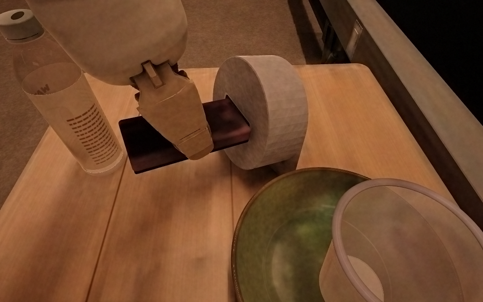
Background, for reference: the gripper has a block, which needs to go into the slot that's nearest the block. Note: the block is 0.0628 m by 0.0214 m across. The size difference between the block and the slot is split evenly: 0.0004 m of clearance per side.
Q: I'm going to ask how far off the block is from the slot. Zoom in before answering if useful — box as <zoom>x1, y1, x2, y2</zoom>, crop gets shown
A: <zoom>90, 10, 310, 230</zoom>
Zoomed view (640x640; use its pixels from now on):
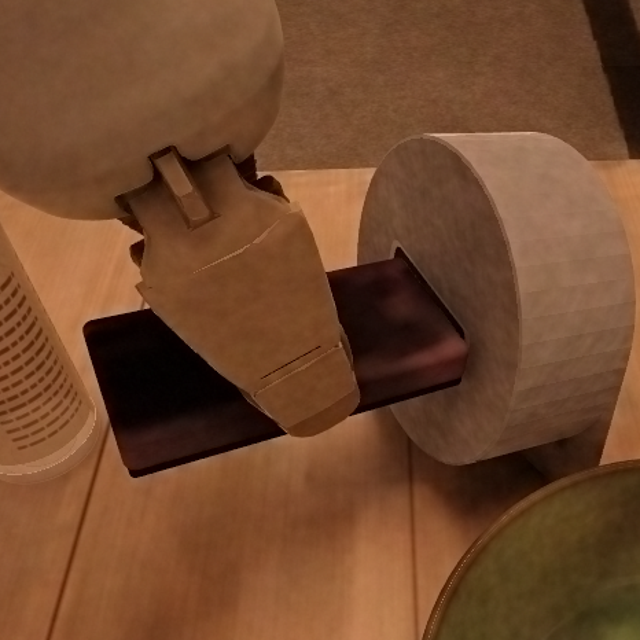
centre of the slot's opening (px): (424, 307)
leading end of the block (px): (433, 317)
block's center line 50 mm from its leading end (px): (318, 345)
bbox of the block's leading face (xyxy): [399, 255, 472, 384]
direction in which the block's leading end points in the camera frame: [0.88, -0.26, 0.40]
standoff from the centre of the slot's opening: 2 mm
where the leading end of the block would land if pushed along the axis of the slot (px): (436, 317)
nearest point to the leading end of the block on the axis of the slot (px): (420, 307)

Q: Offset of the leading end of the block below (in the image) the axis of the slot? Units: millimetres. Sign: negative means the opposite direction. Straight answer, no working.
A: +5

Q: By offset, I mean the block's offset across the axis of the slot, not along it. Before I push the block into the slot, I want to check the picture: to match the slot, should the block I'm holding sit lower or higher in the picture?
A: higher

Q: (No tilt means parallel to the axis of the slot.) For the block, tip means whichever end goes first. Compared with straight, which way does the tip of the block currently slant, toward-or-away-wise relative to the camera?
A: Toward the camera

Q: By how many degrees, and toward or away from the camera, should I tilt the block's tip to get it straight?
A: 4 degrees, away from the camera.

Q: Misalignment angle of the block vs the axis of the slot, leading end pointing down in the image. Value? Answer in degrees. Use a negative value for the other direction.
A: -5

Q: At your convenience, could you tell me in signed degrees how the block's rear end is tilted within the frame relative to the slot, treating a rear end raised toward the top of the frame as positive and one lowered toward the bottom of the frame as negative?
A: -5°

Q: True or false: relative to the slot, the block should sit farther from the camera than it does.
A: True
